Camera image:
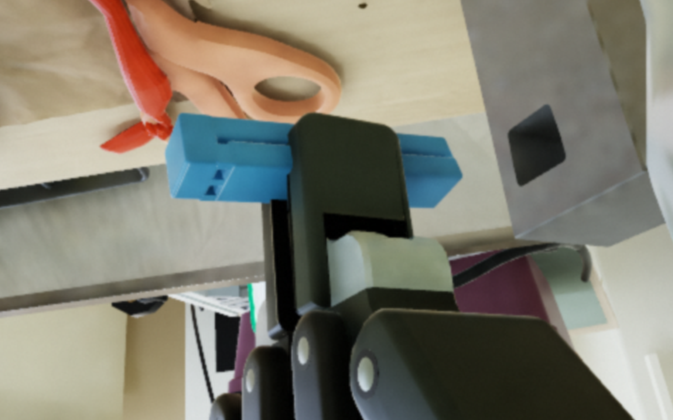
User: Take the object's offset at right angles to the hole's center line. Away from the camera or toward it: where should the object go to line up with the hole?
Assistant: Away from it
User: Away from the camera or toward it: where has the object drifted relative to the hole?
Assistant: Toward it
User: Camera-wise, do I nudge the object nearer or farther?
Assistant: farther
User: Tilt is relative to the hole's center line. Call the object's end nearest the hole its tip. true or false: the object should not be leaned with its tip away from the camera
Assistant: true
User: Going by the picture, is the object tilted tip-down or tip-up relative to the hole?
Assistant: tip-up
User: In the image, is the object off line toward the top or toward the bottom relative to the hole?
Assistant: Toward the bottom
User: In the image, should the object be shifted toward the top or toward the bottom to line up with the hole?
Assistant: Toward the top
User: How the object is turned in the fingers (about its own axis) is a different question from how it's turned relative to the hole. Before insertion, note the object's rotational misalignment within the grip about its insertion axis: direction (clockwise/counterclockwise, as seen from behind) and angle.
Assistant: Counterclockwise, 10.8°
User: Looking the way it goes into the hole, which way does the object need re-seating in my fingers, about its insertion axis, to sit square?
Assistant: Clockwise
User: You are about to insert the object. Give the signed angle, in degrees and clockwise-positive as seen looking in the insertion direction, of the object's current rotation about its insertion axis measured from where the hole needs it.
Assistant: -11.7°
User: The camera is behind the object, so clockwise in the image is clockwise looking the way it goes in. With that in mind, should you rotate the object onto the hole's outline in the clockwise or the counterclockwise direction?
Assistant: Rotate it in the clockwise direction.
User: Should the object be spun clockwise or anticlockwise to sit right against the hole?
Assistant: clockwise
